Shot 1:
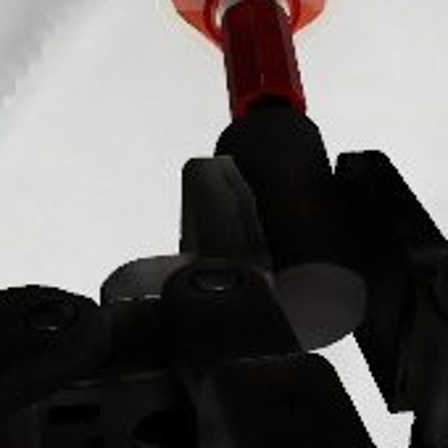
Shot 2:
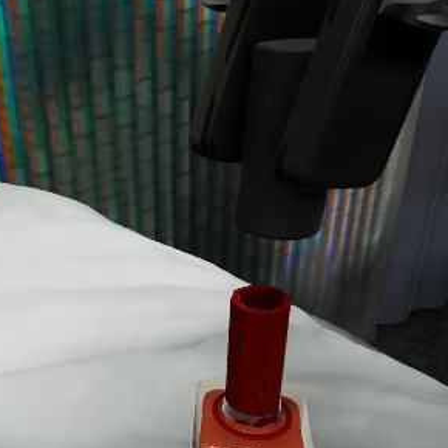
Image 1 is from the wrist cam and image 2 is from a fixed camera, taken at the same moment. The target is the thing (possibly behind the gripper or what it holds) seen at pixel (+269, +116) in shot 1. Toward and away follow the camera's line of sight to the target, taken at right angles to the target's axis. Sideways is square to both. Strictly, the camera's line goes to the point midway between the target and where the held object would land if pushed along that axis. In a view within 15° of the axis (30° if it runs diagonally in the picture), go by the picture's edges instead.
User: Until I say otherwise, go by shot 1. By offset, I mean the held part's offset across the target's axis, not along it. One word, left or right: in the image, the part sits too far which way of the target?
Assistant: left
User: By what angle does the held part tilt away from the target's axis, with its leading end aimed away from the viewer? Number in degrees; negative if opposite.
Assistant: 1
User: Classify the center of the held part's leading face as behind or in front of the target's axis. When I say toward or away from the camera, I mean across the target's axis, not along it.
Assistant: In front
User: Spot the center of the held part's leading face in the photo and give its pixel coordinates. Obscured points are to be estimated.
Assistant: (268, 150)
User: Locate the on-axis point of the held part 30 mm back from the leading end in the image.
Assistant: (301, 286)
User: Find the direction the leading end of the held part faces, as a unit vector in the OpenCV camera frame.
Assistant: [-0.02, -0.46, 0.89]
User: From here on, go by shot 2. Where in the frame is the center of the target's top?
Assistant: (260, 298)
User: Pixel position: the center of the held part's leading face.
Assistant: (276, 223)
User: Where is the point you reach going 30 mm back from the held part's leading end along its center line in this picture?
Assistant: (301, 70)
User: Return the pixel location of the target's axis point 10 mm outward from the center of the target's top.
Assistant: (264, 256)
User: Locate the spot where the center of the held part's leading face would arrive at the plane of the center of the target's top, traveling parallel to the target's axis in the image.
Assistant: (270, 287)
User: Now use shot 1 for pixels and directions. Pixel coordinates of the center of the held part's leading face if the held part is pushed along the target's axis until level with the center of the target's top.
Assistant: (259, 91)
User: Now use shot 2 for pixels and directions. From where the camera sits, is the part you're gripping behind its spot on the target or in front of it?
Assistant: Behind
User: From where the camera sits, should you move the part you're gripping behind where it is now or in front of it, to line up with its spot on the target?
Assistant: In front
